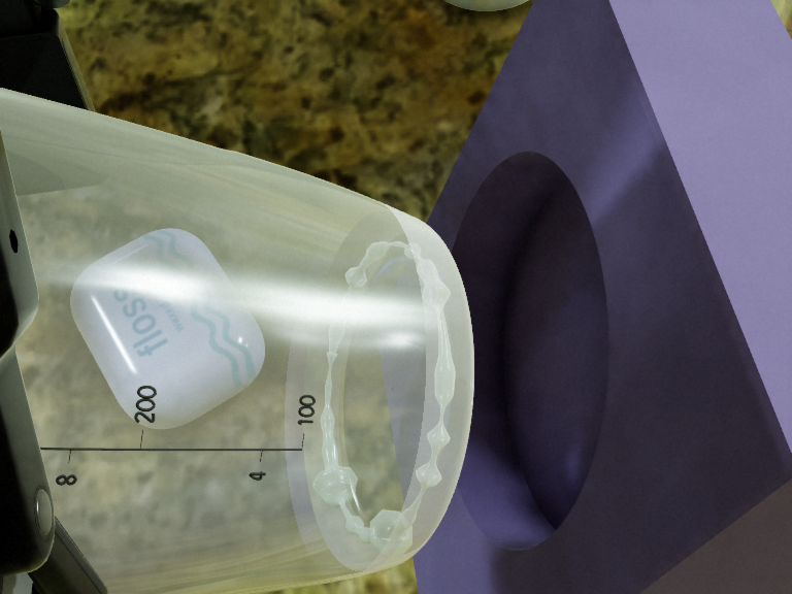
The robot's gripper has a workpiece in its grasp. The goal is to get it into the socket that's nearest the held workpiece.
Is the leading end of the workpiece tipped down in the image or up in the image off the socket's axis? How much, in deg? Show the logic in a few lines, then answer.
Leading end at (400, 391)
50 mm back along its center line: (141, 370)
If it were straight, that would be at (136, 386)
The difference has a component of 15.6 px up in the image
At about 5.67 px/mm, that's 15.6 / 5.67 = 2.8 mm
Its rear end leans asin(2.8 / 50) = 3° that way, so its leading end points down in the image
So: 3° down
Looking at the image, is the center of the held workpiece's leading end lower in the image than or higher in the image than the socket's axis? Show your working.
Leading end at (400, 391), socket at (507, 349)
Gap along the axis ≈ 16.1 mm
Pushed straight in, it lands at (477, 392)
Its miss has a component of 43.6 px down in the image
Scale that way ≈ 5.18 px/mm
Offset = 43.6 / 5.18 = 8.4 mm
So: Lower
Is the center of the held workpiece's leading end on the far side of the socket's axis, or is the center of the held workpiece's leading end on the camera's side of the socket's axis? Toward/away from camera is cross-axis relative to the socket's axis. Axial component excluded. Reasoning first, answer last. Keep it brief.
Leading end at (400, 391), socket at (507, 349)
Gap along the axis ≈ 16.1 mm
Pushed straight in, it lands at (477, 392)
Its miss has a component of 29.7 px away from the camera
Scale that way ≈ 2.11 px/mm
Offset = 29.7 / 2.11 = 14.1 mm
So: Far side
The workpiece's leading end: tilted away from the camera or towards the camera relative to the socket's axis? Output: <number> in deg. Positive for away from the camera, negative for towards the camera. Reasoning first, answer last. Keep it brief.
If it were straight, the workpiece would be seen about 71° from end-on
It's seen about 65° from end-on
Its rear end leans 71 - 65 = 6° towards the camera, so its leading end points away from the camera
So: 6
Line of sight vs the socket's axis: 65°
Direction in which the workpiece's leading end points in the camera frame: [0.91, 0.11, 0.40]
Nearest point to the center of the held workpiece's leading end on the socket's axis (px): (426, 346)
